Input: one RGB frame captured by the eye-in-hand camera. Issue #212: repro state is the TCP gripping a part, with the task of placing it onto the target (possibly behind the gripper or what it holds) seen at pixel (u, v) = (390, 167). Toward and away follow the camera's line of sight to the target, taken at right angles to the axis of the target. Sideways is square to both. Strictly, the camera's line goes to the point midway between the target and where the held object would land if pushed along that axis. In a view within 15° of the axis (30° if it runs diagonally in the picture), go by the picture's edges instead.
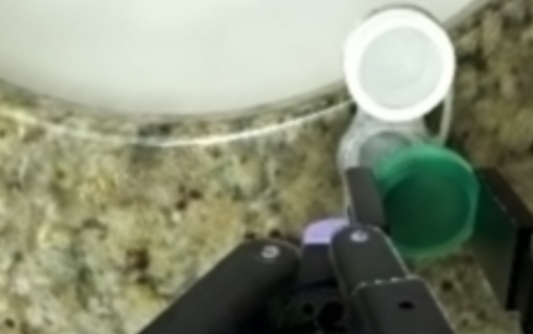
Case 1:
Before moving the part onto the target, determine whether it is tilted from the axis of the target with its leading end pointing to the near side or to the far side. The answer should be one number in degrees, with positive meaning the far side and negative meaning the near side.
-5.0
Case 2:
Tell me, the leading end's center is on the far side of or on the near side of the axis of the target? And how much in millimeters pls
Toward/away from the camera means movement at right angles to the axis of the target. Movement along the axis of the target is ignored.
Far side, 3 mm
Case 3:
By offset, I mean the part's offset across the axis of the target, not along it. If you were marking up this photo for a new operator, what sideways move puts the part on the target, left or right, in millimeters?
Left, 5 mm
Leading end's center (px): (419, 194)
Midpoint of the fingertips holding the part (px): (419, 197)
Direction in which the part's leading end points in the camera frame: [0.02, -0.48, 0.88]
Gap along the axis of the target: 19 mm
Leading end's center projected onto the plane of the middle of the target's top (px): (408, 168)
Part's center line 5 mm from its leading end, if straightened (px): (422, 202)
